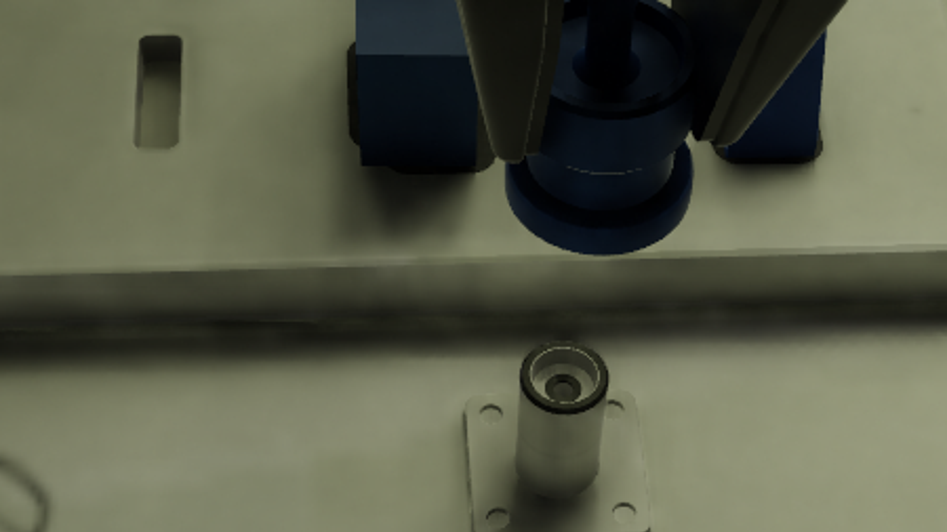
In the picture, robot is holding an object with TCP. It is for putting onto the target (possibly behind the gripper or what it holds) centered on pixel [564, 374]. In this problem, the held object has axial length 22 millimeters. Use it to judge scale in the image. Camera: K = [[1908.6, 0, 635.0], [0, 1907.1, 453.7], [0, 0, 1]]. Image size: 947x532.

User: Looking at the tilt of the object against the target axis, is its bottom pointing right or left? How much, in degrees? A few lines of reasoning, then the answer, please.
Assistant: Bottom at [597, 189]
10 mm back along its center line: [604, 98]
If it were straight, that would be at [606, 99]
The difference has a component of 2.4 px left
At about 13.51 px/mm, that's 2.4 / 13.51 = 0.2 mm
Its top leans asin(0.2 / 10) = 1° that way, so its bottom points right
Answer: Right, 1°
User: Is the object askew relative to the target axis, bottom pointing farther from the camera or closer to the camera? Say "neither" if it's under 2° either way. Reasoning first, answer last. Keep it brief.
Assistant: If it were straight, the object would be seen about 42° from end-on
It's seen about 42° from end-on
Its top leans 42 - 42 = 0°
Answer: neither
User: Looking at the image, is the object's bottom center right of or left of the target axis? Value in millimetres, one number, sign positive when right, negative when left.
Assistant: 1.4
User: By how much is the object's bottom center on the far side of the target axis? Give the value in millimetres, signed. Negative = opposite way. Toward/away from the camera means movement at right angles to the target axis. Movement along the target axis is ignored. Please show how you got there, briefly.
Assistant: Bottom at [597, 189], target at [564, 374]
Gap along the axis ≈ 31.4 mm
Pushed straight on, it lands at [575, 416]
Its miss has a component of 40.8 px closer to the camera
Scale that way ≈ 8.78 px/mm
Offset = 40.8 / 8.78 = 4.6 mm
Answer: -4.6
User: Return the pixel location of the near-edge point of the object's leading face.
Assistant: [591, 260]
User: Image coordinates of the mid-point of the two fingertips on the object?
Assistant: [616, 123]
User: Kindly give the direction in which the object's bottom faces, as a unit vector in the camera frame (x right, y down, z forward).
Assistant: [-0.07, 0.56, 0.83]
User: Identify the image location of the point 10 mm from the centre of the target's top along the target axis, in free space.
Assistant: [570, 308]
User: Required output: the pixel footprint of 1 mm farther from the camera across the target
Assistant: 8.7
